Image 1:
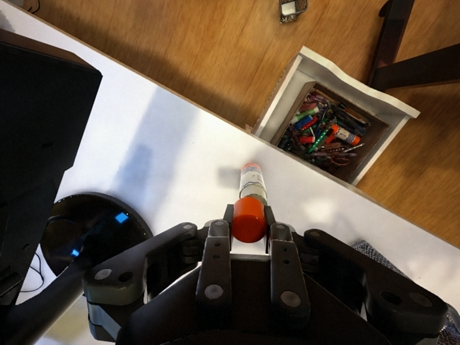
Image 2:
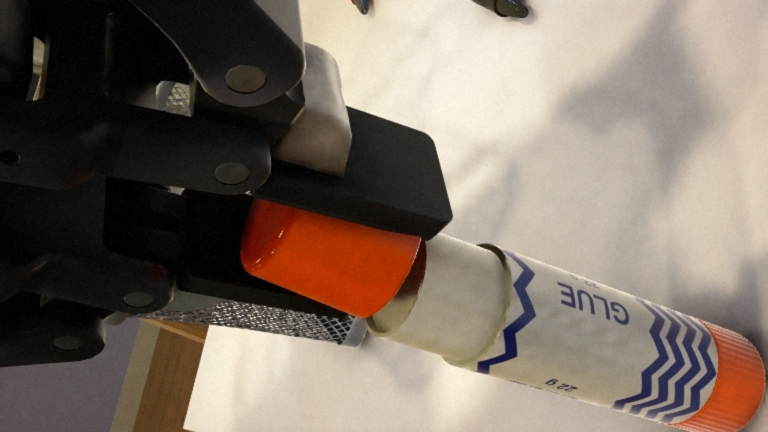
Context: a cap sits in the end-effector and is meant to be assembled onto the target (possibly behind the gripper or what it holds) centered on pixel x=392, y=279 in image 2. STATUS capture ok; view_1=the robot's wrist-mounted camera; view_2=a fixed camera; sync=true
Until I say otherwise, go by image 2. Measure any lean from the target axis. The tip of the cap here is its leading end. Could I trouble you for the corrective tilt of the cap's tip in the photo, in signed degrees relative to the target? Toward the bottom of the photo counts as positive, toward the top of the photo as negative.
-4°
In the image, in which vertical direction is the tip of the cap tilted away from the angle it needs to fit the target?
Down
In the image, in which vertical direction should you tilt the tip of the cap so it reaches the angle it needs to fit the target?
Up
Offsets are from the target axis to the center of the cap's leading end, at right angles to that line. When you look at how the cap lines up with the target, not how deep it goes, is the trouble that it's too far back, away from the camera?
No
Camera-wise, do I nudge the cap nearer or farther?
farther
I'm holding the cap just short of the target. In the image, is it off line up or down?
up
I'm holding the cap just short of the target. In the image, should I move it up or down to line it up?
down
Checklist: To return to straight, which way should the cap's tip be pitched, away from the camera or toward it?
The tip should be pitched 3° away from the camera.
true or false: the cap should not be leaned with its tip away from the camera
false
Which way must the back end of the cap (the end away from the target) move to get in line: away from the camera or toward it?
Toward it
